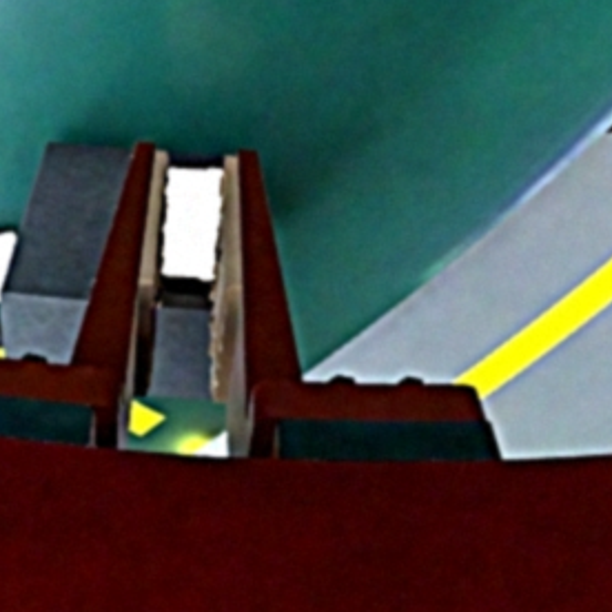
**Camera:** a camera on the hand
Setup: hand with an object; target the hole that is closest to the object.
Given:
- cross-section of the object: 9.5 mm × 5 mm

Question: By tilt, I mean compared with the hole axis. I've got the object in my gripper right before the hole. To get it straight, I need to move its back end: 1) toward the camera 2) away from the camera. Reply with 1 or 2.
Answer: 1
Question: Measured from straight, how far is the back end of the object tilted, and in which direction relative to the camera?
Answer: 4°, away from the camera
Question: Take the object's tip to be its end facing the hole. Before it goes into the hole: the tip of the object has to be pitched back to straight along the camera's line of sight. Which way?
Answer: Away from the lens
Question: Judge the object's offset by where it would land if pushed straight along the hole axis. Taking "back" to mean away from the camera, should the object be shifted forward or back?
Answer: forward
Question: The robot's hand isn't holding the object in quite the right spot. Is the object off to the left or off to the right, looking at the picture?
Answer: It's off to the left.
